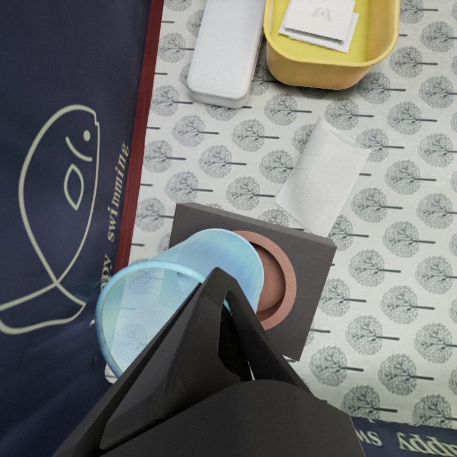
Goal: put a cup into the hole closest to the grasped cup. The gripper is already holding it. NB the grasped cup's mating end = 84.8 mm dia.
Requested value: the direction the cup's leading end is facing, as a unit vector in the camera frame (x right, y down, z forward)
[0.24, -0.20, 0.95]

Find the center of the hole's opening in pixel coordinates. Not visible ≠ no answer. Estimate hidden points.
[241, 282]

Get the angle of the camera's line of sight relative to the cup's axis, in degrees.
28°

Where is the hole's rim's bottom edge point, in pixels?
[241, 322]

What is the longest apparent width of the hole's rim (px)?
87 px

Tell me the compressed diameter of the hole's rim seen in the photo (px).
78 px

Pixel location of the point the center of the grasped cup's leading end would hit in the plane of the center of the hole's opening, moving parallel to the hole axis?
[226, 265]

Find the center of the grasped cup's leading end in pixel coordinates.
[218, 272]

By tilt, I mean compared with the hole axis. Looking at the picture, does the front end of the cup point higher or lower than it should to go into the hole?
higher

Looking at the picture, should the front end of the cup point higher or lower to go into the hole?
lower

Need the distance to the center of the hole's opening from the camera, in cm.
24.1 cm

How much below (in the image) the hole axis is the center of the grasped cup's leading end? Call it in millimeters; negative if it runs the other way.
-16.3

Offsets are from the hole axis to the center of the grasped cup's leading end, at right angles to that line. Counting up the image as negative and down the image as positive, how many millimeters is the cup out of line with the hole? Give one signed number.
-16.3 mm

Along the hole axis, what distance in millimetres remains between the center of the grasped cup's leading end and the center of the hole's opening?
24.1 mm

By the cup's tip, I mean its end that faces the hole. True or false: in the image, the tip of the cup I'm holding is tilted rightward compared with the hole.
False

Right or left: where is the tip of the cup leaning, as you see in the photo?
left
